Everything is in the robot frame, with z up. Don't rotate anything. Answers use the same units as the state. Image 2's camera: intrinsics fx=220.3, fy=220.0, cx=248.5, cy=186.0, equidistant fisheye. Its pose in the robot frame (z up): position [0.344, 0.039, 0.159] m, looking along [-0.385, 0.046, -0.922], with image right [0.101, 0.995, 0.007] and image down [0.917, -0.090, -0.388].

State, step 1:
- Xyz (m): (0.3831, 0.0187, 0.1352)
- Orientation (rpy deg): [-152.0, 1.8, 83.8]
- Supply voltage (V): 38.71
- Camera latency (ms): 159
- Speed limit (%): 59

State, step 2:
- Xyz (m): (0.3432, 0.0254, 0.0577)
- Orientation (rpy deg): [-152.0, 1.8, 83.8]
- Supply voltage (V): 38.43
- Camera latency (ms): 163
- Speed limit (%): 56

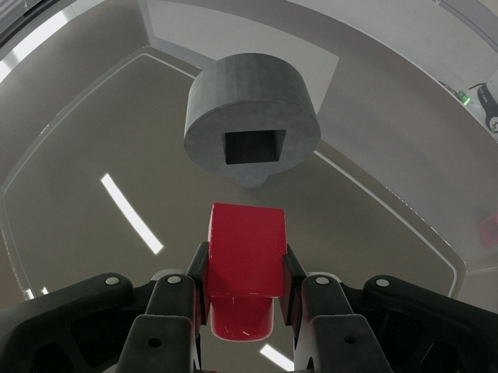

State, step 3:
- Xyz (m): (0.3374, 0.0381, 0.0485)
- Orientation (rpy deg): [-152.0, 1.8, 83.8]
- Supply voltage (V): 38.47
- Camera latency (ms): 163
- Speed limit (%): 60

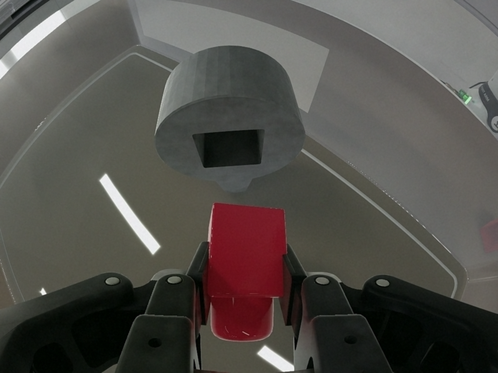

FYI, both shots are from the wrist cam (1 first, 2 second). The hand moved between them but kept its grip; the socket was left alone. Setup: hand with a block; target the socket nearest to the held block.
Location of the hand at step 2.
(0.3432, 0.0254, 0.0577)

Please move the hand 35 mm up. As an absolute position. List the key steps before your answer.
Now at (0.3374, 0.0381, 0.0485)
Move by (0.0000, 0.0000, 0.0350)
x: 0.3374 + 0.0000 = 0.3374
y: 0.0381 + 0.0000 = 0.0381
z: 0.0485 + 0.0350 = 0.0835
=> (0.3374, 0.0381, 0.0835)
